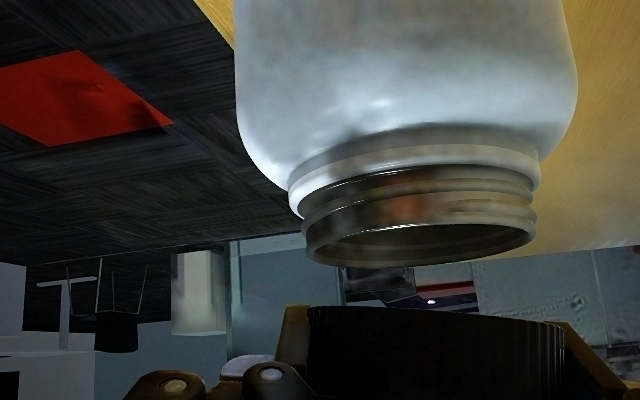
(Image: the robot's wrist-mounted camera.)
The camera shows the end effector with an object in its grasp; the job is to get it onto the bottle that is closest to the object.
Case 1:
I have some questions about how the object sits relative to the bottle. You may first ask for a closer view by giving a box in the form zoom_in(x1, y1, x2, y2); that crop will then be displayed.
zoom_in(180, 10, 570, 400)
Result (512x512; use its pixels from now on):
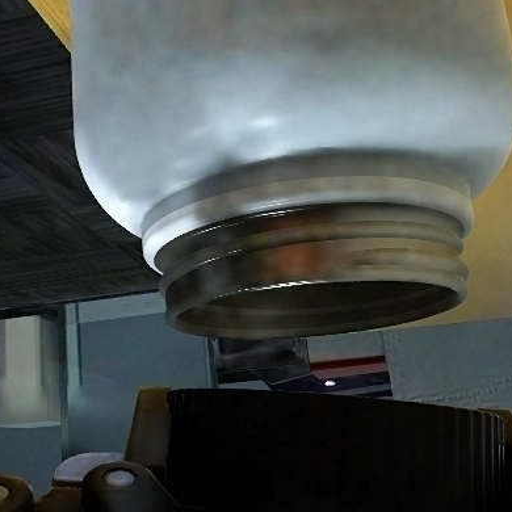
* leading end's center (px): (328, 404)
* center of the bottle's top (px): (312, 315)
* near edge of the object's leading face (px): (327, 393)
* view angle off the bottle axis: 80.1°
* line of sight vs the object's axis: 86.9°
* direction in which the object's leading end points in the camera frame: [0.09, -0.97, 0.24]
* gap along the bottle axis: 16 mm
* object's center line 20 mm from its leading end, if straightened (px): (339, 504)
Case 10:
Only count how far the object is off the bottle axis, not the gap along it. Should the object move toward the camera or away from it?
toward
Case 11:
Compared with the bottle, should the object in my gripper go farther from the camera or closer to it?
It should go closer to the camera.
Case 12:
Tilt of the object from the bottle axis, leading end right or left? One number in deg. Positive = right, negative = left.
8.6
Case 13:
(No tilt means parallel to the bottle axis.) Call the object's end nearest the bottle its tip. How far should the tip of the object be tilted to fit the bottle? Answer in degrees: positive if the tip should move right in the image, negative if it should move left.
-8.6°
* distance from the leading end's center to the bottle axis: 16 mm
